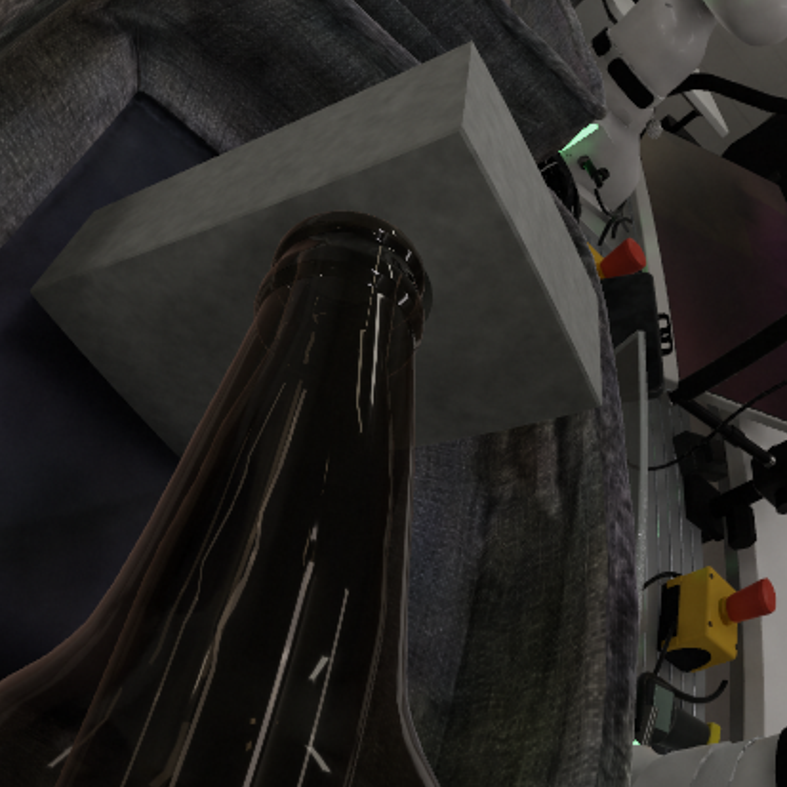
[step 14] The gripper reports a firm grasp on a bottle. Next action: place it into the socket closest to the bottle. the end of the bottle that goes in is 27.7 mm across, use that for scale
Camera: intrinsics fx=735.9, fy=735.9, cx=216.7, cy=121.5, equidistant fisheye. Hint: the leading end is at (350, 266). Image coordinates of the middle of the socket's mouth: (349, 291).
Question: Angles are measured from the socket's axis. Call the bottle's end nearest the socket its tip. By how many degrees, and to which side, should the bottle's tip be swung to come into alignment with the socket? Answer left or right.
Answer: 4 degrees, right
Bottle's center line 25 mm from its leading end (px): (325, 376)
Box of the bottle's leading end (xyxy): [277, 206, 424, 318]
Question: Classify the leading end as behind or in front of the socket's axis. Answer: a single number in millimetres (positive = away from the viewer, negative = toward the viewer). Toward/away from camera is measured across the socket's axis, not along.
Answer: -18
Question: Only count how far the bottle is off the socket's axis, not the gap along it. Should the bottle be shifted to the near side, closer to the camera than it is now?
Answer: No
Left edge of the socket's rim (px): (269, 265)
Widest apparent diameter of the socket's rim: 167 px
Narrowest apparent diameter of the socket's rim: 121 px
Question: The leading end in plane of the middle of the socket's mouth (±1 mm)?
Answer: No
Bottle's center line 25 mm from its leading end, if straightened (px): (312, 374)
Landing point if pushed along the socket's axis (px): (364, 220)
